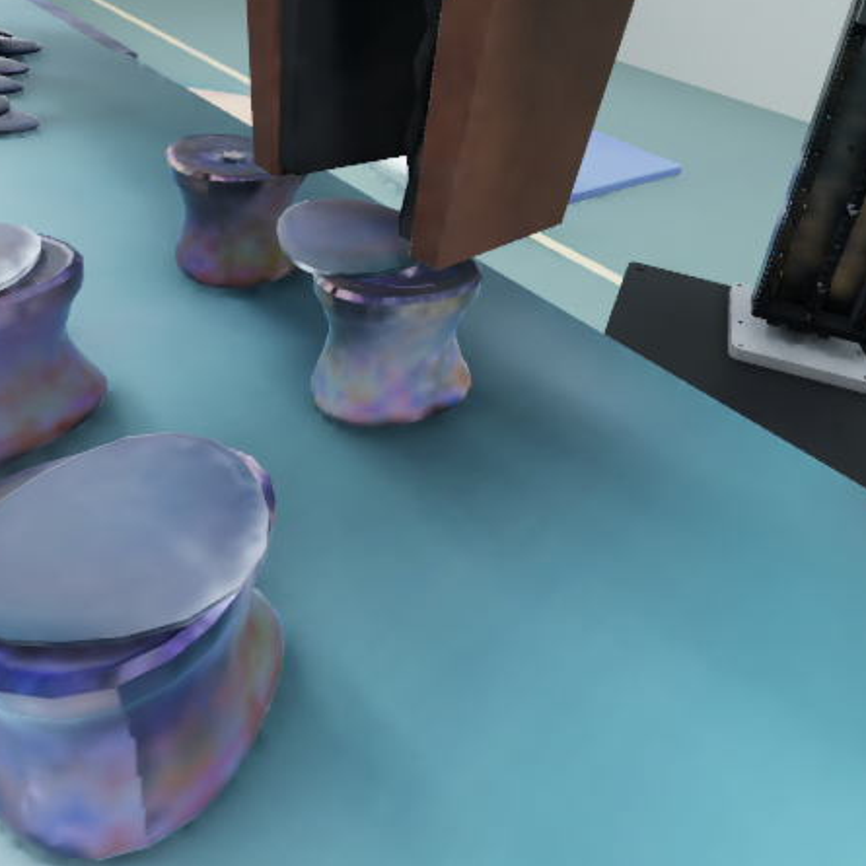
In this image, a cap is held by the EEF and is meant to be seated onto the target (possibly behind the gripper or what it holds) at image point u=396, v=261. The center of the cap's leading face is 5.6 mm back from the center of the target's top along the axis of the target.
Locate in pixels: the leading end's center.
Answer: (355, 240)
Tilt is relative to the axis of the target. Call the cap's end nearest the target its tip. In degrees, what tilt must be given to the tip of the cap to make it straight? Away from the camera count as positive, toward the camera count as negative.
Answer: -2.9°
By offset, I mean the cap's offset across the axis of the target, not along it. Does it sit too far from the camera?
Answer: No.
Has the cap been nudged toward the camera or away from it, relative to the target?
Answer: Toward it
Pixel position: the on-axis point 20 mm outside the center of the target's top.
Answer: (405, 123)
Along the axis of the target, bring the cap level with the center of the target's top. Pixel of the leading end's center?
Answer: (354, 278)
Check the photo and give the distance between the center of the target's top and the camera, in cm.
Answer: 10.1 cm
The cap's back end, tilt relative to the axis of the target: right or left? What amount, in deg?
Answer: Right, 1.3 deg
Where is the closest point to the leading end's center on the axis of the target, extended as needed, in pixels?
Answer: (399, 225)
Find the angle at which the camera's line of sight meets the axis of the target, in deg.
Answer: 63.3 deg
